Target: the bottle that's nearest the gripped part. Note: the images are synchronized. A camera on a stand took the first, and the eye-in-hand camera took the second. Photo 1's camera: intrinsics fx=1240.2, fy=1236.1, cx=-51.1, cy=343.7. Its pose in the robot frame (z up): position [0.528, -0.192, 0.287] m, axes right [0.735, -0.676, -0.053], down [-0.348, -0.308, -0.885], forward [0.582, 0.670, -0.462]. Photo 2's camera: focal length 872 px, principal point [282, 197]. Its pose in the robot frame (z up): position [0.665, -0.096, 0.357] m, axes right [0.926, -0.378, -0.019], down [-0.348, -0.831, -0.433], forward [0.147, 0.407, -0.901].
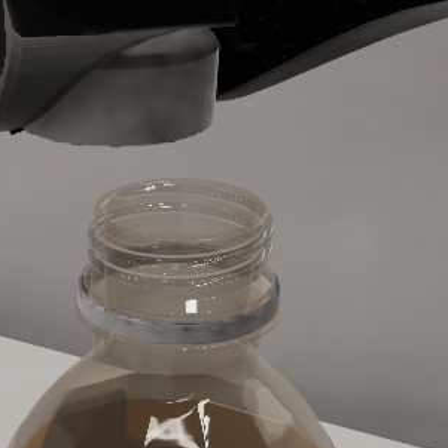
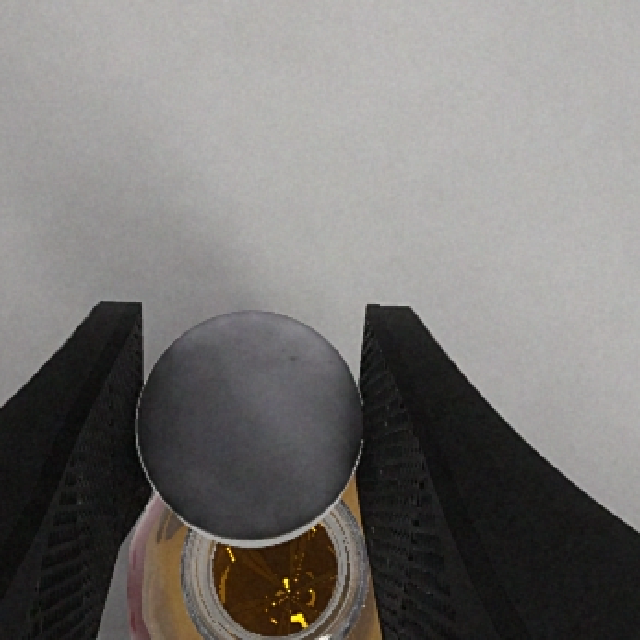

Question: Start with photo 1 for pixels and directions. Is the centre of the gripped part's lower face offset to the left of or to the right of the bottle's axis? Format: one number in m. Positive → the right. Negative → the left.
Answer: -0.0100
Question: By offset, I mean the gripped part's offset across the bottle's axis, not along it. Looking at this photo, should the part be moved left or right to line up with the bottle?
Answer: It should be moved right.
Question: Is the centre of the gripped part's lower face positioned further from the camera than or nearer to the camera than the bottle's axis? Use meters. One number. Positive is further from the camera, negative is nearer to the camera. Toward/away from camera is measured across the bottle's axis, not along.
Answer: +0.0127
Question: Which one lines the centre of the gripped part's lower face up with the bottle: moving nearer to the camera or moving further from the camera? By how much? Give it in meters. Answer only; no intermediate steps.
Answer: Nearer, 0.0127 m
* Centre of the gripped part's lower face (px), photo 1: [112, 117]
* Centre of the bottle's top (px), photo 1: [179, 206]
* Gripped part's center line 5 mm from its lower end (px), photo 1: [113, 84]
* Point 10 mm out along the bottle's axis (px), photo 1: [181, 139]
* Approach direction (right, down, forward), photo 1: [0.05, 0.89, 0.46]
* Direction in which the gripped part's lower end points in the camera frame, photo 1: [0.03, 0.89, 0.45]
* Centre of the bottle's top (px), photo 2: [272, 558]
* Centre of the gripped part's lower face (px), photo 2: [252, 434]
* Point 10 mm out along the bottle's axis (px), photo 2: [270, 553]
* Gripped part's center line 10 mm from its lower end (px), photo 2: [250, 420]
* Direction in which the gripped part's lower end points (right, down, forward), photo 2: [-0.01, 0.44, 0.90]
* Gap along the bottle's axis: 0.0094 m
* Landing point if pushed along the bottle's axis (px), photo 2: [255, 446]
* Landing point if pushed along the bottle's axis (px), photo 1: [112, 175]
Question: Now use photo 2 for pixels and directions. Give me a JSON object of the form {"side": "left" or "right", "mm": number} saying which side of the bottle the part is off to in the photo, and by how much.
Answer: {"side": "left", "mm": 2.7}
